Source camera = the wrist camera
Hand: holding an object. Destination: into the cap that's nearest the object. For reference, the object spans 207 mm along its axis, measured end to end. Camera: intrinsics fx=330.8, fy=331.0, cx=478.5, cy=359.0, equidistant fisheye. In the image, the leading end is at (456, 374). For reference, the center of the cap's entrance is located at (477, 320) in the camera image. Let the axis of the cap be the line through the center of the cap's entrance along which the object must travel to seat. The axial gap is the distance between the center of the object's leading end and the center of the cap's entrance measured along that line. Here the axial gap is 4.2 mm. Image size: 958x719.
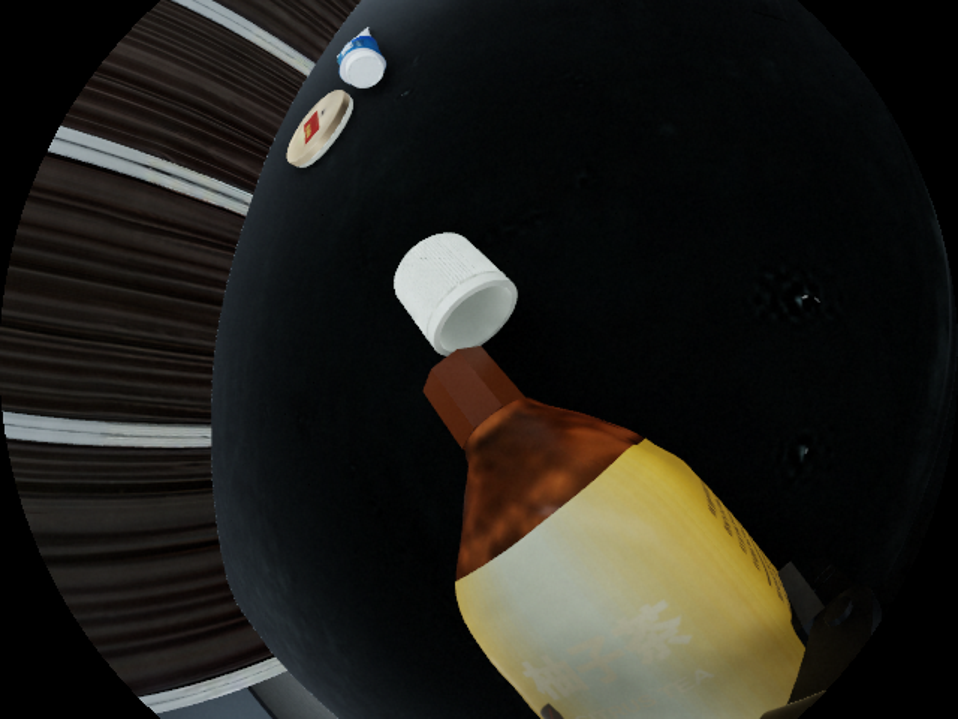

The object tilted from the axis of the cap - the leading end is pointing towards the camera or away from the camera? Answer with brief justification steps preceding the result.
If it were straight, the object would be seen about 66° from end-on
It's seen about 60° from end-on
Its tail end leans 66 - 60 = 6° towards the camera, so its leading end points away from the camera
Final answer: Away

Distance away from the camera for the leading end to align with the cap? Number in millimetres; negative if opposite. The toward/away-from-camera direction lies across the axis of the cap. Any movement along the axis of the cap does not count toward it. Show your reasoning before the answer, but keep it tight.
Leading end at (456, 374), cap at (477, 320)
Gap along the axis ≈ 4.2 mm
Pushed straight in, it lands at (449, 364)
Its miss has a component of 16.7 px away from the camera
Scale that way ≈ 1.58 px/mm
Offset = 16.7 / 1.58 = 10.6 mm
Final answer: -10.6

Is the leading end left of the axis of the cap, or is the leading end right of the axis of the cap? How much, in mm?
Left, 14.7 mm
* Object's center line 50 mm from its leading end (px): (561, 508)
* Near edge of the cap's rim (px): (464, 299)
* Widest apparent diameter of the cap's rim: 87 px
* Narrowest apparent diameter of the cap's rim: 43 px
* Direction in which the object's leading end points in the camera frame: [-0.56, -0.66, 0.50]
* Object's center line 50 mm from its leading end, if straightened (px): (559, 509)
